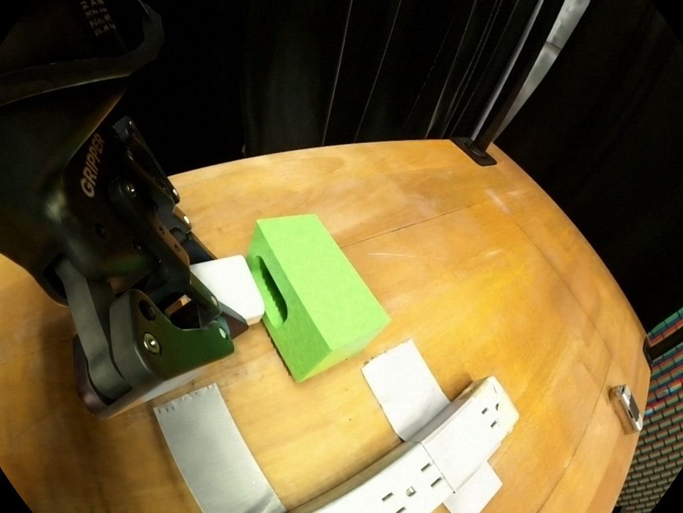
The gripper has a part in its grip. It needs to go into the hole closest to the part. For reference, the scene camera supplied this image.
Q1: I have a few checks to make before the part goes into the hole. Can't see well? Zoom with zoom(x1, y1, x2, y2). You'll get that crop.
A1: zoom(140, 200, 350, 410)
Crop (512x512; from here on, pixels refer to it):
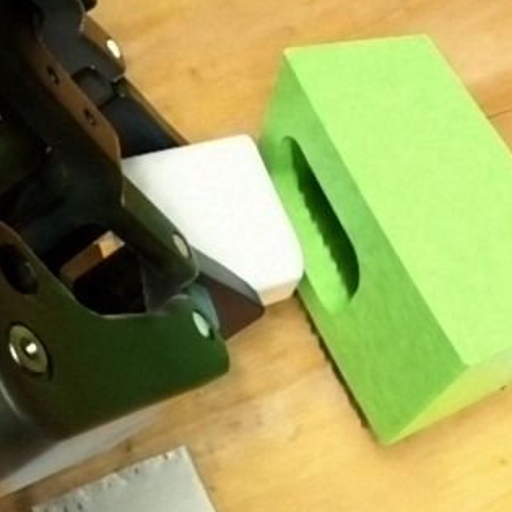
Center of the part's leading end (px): (263, 216)
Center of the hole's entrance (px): (309, 226)
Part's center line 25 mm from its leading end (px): (174, 240)
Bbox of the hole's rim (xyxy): [269, 135, 359, 315]
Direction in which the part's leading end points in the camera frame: [0.73, -0.18, 0.66]
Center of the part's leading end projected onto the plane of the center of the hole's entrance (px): (275, 214)

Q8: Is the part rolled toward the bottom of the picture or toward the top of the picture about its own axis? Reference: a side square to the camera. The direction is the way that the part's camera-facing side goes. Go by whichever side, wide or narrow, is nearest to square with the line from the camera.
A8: Up

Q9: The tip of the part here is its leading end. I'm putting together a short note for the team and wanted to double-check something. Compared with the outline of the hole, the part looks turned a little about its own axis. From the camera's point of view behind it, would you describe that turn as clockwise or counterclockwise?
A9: Clockwise

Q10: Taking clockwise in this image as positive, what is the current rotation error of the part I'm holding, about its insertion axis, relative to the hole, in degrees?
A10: +5.8°

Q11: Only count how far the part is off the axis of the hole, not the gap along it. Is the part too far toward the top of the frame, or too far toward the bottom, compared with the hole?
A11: Too far toward the top

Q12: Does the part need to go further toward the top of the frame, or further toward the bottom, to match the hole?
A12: Further toward the bottom

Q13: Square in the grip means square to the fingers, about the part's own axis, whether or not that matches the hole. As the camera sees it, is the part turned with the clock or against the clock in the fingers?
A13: with

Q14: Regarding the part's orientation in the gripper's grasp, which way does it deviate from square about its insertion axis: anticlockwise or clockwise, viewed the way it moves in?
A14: Clockwise

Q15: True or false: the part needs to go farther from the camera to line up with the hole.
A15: False
